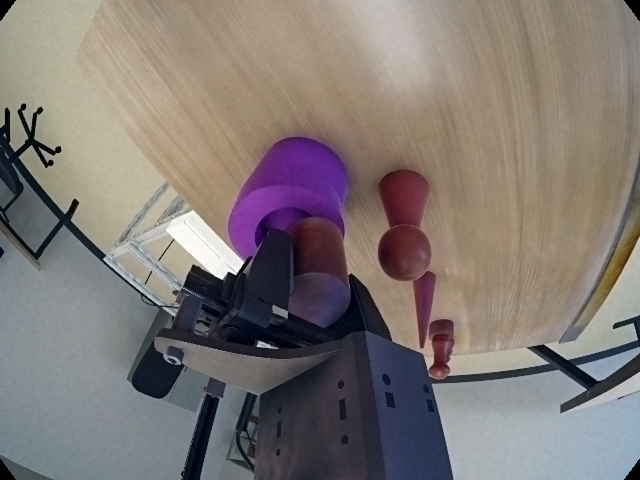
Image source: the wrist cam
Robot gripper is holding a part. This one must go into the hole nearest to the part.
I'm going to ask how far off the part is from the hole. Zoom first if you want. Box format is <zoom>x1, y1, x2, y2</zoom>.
<zoom>220, 160, 390, 330</zoom>
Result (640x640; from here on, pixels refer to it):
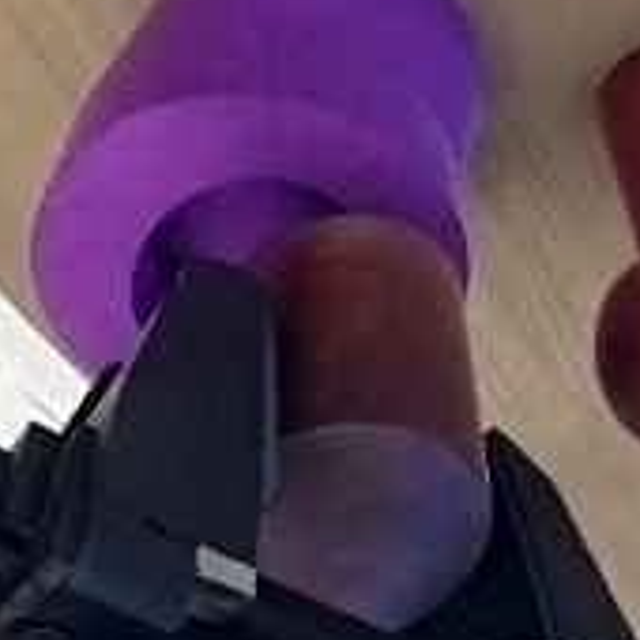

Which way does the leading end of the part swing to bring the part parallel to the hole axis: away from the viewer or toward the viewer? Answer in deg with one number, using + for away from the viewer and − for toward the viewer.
-4.6

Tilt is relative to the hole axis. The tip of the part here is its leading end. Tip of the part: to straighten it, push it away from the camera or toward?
Toward

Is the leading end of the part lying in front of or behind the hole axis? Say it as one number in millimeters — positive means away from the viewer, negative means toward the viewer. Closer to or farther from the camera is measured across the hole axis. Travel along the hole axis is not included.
-3.6

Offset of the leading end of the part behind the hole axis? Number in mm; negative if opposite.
-3.6

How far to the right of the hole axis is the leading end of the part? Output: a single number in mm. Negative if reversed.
+13.0

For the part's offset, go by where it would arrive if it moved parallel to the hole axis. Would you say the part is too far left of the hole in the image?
No
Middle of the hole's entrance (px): (247, 288)
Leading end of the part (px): (333, 334)
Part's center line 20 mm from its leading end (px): (330, 432)
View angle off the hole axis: 41.0°
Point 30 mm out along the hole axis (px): (233, 436)
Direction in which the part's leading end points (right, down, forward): [-0.02, -0.60, 0.80]
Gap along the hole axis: 13.1 mm
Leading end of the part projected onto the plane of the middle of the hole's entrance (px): (333, 274)
